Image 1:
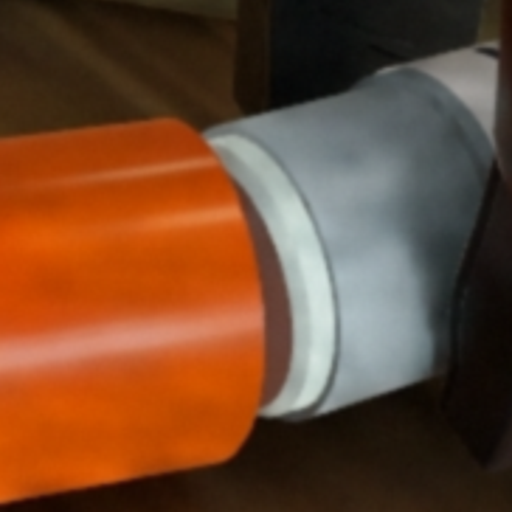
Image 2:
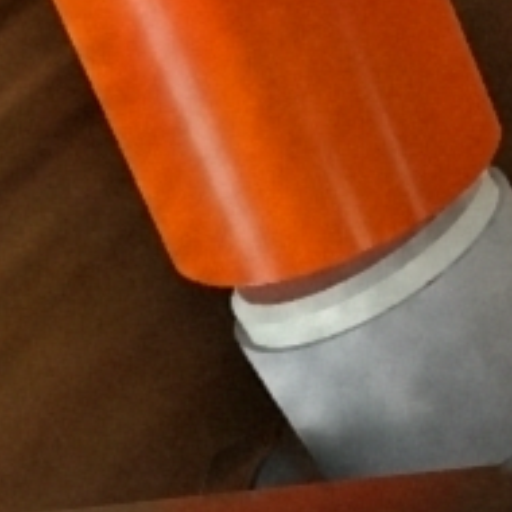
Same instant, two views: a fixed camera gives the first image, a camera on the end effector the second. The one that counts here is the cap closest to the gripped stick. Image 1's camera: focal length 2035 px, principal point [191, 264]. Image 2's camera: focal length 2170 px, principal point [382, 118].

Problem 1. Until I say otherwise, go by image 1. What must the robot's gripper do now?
Swing the gripped stick's rear end 6.9° toward the bottom of the picture and 3.8° to the near side, pivoting on its leading end. Then slide it straight in.
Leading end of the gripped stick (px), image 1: [220, 284]
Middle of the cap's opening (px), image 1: [189, 290]
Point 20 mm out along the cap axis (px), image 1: [411, 254]
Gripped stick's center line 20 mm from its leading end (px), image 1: [424, 222]
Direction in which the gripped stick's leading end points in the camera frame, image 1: [-0.86, 0.25, -0.44]
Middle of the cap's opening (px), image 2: [337, 192]
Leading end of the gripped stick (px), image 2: [349, 221]
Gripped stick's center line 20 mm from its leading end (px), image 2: [472, 422]
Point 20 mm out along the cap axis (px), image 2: [430, 406]
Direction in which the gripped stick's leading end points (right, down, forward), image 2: [-0.49, -0.82, -0.30]
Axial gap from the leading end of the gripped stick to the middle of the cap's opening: 3 mm
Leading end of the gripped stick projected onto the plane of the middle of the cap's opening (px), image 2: [336, 193]
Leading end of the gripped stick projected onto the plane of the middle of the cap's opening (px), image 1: [190, 289]
